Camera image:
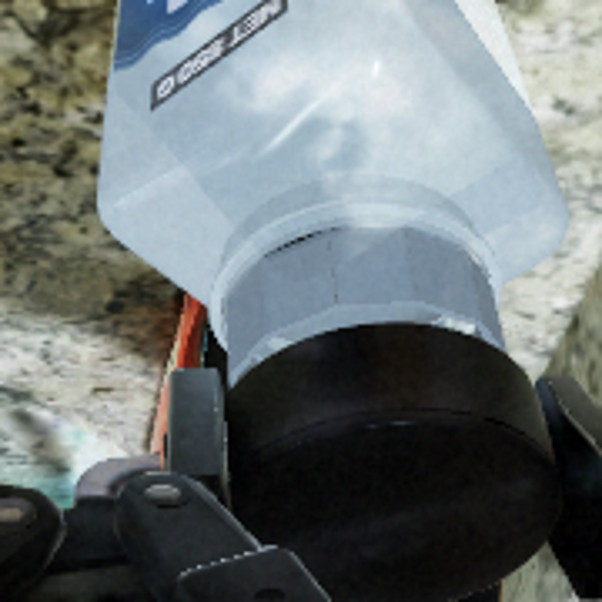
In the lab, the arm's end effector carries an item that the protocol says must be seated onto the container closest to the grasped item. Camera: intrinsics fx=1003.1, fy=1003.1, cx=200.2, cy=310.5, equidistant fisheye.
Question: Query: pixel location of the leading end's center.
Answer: (377, 436)
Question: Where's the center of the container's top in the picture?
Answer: (369, 388)
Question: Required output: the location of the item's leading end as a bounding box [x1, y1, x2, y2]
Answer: [210, 320, 539, 526]
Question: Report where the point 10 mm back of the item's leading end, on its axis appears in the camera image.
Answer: (383, 486)
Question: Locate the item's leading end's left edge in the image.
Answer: (212, 456)
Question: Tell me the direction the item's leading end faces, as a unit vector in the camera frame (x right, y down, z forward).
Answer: [0.02, -0.71, 0.70]
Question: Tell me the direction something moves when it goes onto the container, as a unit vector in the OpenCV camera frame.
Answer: [-0.01, -0.79, 0.61]
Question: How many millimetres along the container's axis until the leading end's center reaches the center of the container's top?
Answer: 11.9 mm
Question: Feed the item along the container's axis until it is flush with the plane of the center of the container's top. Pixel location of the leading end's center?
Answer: (370, 376)
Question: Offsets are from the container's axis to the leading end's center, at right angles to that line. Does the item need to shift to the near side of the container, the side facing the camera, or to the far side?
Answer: far
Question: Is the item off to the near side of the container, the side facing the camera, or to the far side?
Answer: near
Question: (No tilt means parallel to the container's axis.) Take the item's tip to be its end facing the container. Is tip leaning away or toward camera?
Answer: away
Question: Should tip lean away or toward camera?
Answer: toward
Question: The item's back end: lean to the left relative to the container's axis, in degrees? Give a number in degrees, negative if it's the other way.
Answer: 0
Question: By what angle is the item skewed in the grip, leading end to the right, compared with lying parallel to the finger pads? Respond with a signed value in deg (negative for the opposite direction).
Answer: 0
